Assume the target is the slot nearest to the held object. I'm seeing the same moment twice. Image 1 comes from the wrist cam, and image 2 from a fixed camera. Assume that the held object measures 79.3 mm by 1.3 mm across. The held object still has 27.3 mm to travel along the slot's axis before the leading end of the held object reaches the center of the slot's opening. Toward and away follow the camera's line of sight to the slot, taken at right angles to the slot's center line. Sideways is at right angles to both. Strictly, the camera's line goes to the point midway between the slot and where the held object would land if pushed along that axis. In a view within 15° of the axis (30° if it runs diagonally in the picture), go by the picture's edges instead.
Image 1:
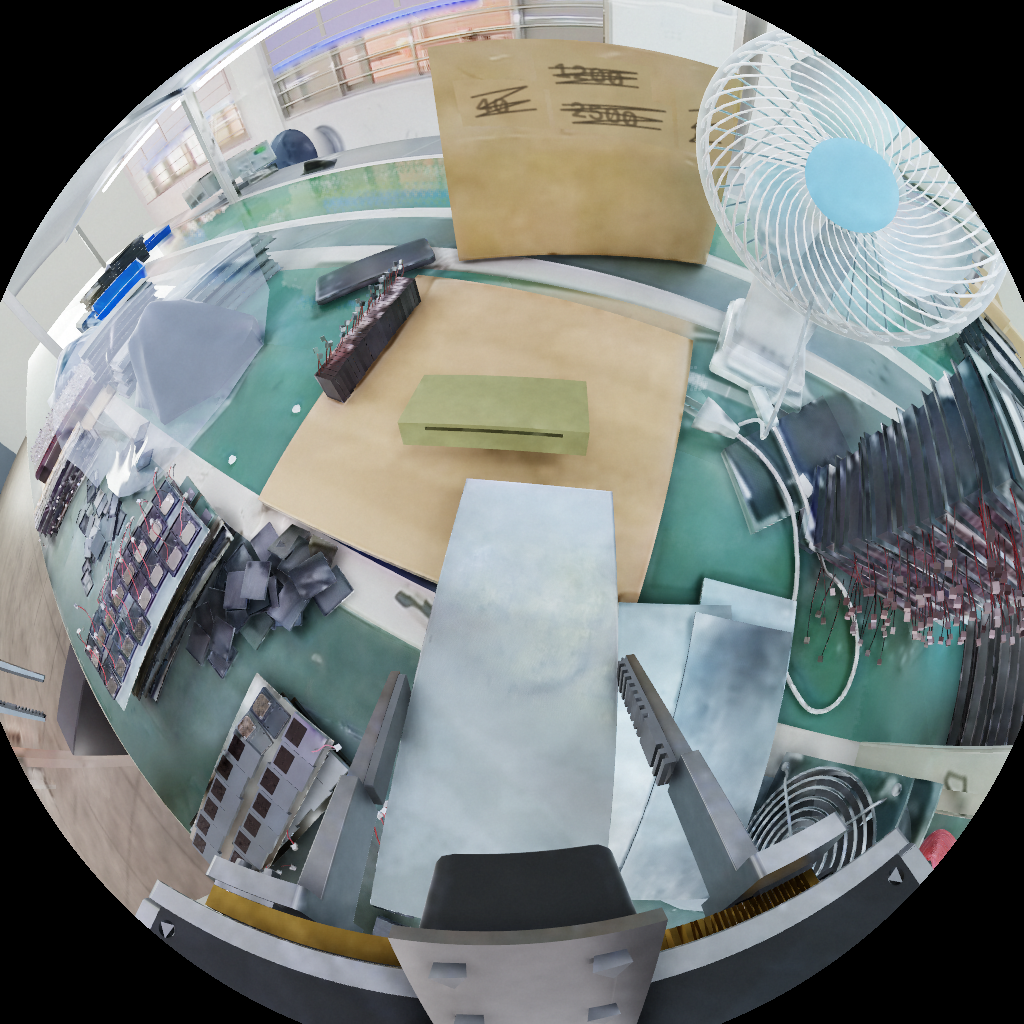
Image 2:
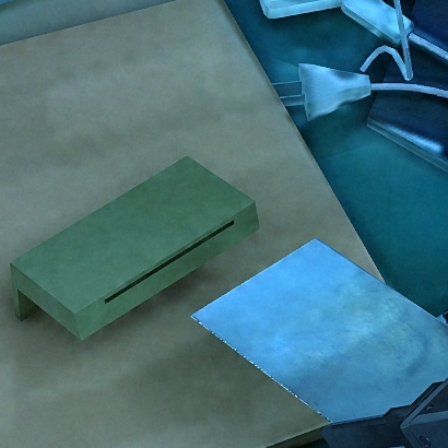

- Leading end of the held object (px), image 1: (539, 485)
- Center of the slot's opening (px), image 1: (492, 431)
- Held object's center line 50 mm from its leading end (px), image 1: (530, 564)
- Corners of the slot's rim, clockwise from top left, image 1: (424, 426), (563, 434), (562, 437), (425, 430)
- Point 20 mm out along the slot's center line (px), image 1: (486, 454)
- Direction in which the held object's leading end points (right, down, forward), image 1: [0.12, -0.76, 0.64]
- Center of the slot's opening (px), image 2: (170, 261)
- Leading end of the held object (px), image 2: (254, 276)
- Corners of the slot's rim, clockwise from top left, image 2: (104, 300), (233, 219), (234, 223), (105, 304)
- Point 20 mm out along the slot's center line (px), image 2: (194, 279)
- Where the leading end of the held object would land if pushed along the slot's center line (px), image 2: (220, 252)
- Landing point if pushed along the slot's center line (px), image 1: (542, 451)

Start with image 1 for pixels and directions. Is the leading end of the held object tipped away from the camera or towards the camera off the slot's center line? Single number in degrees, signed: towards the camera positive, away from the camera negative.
0

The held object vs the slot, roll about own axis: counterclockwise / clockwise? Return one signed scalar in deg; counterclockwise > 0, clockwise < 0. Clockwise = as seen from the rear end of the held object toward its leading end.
-1

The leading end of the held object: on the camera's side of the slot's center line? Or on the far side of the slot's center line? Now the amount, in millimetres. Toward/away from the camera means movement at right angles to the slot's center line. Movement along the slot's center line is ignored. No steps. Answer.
Far side, 9.2 mm

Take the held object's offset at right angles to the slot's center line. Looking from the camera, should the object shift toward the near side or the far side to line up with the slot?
Near side

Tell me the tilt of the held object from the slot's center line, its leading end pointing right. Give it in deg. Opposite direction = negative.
0

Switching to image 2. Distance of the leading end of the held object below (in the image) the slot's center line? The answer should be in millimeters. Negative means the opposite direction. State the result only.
-18.0
